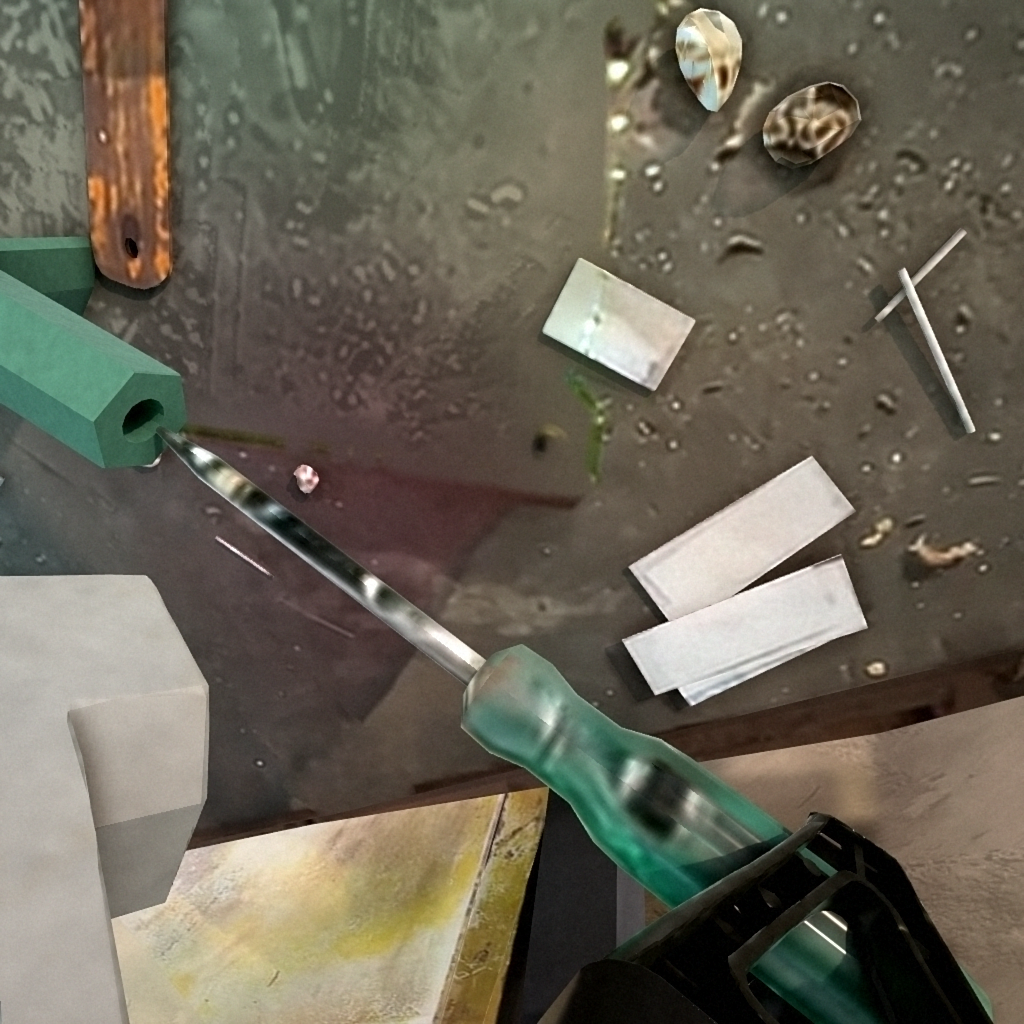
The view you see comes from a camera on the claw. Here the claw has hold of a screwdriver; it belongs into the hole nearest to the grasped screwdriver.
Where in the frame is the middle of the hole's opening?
[143, 421]
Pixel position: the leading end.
[159, 429]
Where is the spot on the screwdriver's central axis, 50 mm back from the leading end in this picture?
[346, 573]
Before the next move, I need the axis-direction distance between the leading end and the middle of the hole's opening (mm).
1.1 mm
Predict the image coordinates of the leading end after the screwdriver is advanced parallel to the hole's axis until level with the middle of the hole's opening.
[155, 426]
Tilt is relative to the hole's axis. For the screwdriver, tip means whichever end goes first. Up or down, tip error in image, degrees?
Up 5°
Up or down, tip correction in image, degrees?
Down 5°
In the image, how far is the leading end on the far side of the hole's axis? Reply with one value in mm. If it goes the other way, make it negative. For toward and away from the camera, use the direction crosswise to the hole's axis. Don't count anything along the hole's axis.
3.5
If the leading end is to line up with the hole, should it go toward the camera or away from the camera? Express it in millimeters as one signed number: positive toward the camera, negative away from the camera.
3.5
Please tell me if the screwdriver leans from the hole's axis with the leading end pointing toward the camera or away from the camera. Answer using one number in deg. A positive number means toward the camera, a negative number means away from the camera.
-1
